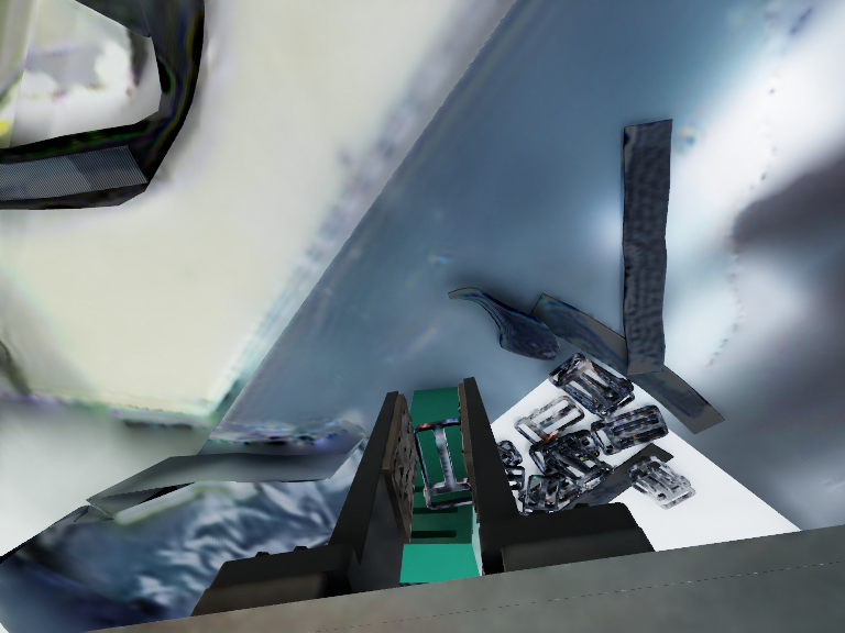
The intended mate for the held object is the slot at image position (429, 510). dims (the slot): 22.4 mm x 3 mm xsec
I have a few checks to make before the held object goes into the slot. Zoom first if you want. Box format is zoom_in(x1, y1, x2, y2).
zoom_in(370, 380, 580, 590)
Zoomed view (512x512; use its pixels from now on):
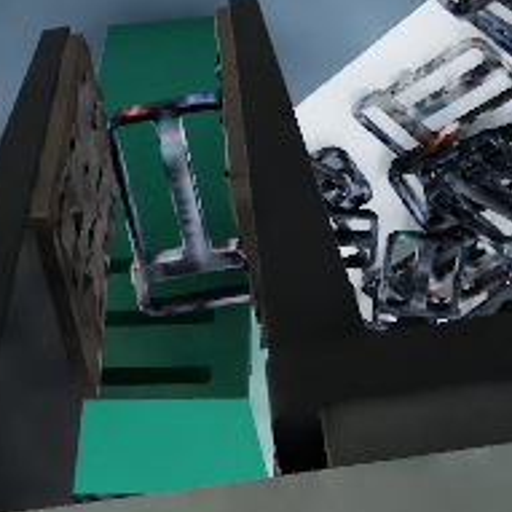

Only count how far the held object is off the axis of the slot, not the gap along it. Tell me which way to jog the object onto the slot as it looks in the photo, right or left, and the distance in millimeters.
Left, 10.3 millimeters

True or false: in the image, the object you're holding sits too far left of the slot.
False

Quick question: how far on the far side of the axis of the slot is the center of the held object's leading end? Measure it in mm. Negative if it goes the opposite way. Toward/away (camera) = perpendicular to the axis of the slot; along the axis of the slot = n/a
-5.3

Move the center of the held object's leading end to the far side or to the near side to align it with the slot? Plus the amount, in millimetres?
far side, 5.3 mm

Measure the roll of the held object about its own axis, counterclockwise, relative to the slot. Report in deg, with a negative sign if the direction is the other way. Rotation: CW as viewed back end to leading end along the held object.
9

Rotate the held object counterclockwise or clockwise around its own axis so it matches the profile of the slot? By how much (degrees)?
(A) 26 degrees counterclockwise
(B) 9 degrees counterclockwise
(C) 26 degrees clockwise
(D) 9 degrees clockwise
D

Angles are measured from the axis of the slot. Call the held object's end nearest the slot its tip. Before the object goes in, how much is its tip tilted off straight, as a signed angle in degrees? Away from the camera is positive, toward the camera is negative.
-13°

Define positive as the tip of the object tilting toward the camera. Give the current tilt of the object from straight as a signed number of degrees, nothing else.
13

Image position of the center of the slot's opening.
[146, 317]

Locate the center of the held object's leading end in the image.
[210, 303]

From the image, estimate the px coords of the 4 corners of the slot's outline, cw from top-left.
[81, 311], [214, 307], [213, 323], [78, 327]

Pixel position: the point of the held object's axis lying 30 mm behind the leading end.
[170, 137]

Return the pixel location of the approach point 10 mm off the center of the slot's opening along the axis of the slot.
[134, 276]

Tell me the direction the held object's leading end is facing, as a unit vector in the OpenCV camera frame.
[0.22, 0.94, 0.26]

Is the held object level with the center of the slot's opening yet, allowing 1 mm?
no

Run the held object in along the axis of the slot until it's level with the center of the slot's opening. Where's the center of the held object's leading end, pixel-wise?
[215, 325]
